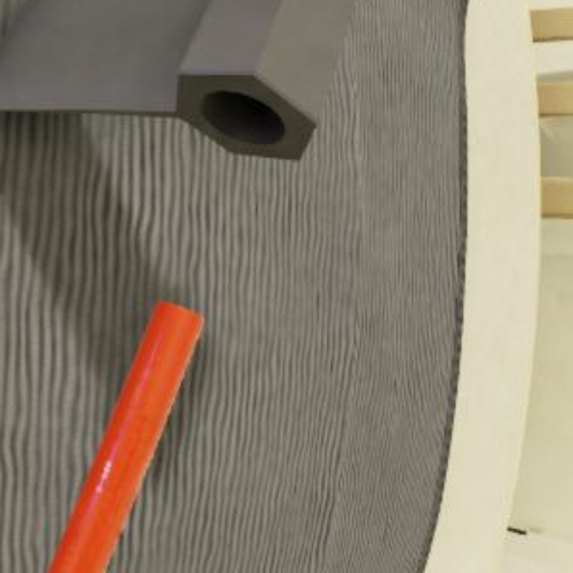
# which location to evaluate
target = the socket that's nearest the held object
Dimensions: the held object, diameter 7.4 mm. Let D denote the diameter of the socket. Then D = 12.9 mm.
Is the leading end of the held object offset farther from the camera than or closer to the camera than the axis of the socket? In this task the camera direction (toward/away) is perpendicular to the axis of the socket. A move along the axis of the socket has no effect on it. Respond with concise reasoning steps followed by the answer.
Leading end at (180, 312), socket at (242, 119)
Gap along the axis ≈ 26.9 mm
Pushed straight in, it lands at (241, 156)
Its miss has a component of 34.6 px farther from the camera
Scale that way ≈ 3.15 px/mm
Offset = 34.6 / 3.15 = 11.0 mm
Final answer: Farther

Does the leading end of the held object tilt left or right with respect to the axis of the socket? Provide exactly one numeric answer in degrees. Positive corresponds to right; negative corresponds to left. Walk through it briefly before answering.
Leading end at (180, 312)
30 mm back along its center line: (103, 507)
If it were straight, that would be at (99, 505)
The difference has a component of 3.4 px right
At about 7.16 px/mm, that's 3.4 / 7.16 = 0.5 mm
Its rear end leans asin(0.5 / 30) = 1° that way, so its leading end points left
Final answer: -1
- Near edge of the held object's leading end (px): (182, 307)
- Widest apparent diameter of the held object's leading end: 51 px
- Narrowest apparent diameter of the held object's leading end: 11 px
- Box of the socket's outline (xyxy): [199, 90, 285, 144]
